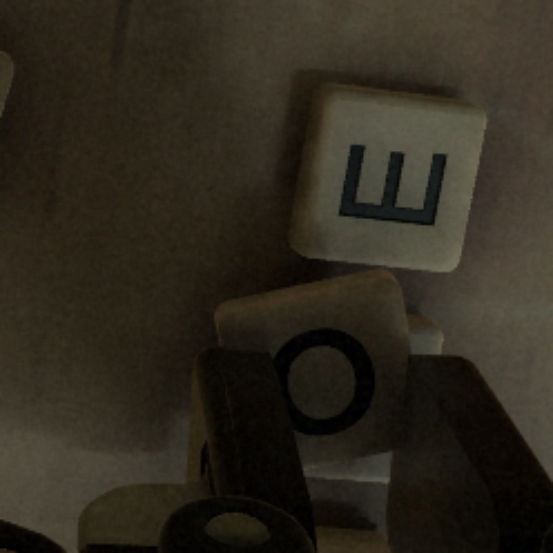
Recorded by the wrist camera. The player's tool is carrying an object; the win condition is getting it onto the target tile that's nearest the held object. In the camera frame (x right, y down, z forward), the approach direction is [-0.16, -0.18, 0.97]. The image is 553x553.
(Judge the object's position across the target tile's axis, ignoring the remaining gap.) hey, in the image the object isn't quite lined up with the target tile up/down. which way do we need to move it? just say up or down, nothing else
down

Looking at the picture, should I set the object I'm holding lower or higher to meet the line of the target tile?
lower

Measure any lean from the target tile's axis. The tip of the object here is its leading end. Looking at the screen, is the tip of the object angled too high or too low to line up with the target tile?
Too high

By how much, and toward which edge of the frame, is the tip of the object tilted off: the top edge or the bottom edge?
4° toward the top edge

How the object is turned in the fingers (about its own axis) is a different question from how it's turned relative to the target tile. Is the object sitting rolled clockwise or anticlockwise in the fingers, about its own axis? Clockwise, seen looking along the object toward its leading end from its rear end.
anticlockwise

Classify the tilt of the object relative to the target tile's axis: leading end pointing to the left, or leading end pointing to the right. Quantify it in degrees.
right, 7 degrees

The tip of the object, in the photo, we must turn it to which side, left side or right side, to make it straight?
left

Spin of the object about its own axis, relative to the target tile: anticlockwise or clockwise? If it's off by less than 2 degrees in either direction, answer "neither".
anticlockwise

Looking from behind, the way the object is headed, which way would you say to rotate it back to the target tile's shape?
Clockwise.

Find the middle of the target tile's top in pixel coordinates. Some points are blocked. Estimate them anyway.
[353, 401]

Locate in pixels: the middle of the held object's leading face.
[316, 366]

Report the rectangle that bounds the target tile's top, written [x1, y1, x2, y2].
[256, 310, 449, 489]

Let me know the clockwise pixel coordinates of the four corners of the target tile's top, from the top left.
[285, 310], [449, 326], [418, 489], [256, 476]

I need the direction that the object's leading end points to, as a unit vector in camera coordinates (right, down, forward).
[-0.04, -0.25, 0.97]

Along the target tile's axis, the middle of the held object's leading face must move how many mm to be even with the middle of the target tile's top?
7.1 mm

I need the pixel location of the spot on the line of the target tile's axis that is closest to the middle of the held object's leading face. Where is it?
[376, 424]

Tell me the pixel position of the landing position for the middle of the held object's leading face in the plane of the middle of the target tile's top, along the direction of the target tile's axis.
[295, 345]
